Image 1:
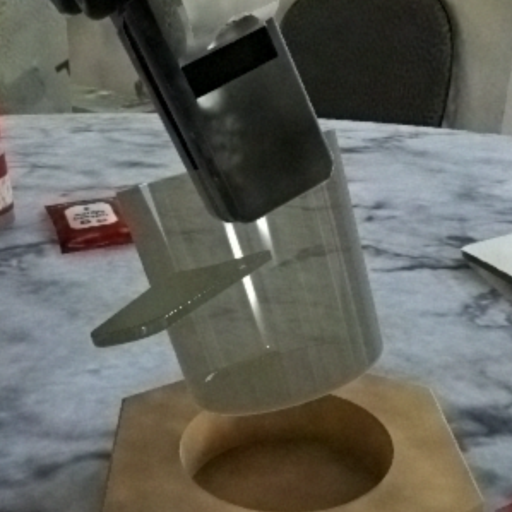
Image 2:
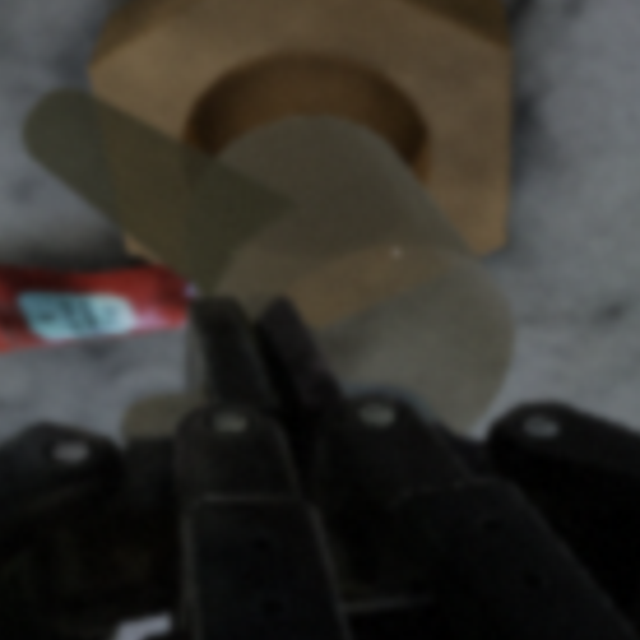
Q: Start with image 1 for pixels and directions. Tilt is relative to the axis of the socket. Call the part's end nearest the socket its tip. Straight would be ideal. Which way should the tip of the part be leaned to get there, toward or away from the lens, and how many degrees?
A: Away from the lens, 12°

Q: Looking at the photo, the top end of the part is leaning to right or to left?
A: left
